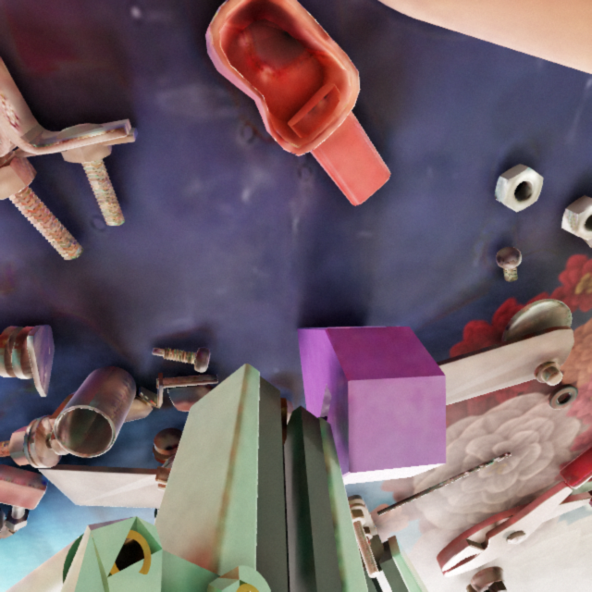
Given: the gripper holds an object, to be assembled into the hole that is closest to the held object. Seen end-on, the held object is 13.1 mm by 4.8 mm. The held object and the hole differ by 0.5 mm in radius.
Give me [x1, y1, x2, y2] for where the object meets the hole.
[260, 380, 390, 510]
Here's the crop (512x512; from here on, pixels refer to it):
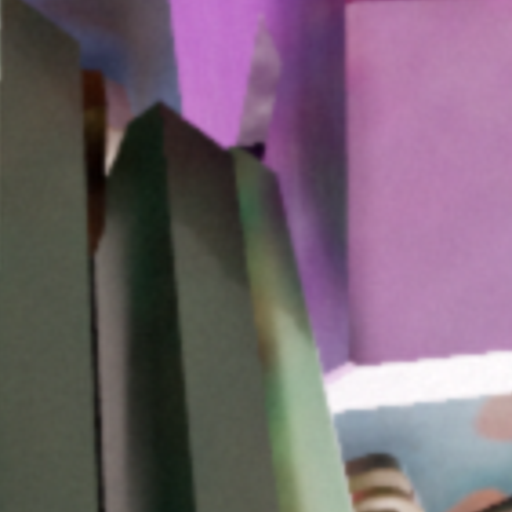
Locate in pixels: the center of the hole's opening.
(257, 107)
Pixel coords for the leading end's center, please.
(102, 164)
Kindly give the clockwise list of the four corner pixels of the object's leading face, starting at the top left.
(100, 64), (108, 111), (104, 262), (97, 212)
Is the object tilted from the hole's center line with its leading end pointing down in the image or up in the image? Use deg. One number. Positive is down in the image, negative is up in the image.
0
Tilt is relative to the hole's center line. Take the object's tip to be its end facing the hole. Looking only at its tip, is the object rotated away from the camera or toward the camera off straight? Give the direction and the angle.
Toward the camera, 6°
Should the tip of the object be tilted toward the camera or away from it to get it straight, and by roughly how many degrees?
Away from the camera, 6°
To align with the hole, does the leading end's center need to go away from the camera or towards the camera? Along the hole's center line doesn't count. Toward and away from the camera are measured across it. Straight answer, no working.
Away
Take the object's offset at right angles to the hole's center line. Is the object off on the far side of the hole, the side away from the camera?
No
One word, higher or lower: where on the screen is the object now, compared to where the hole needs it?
lower
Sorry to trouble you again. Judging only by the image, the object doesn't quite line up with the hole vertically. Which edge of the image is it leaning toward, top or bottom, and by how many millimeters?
Bottom, 3.1 mm
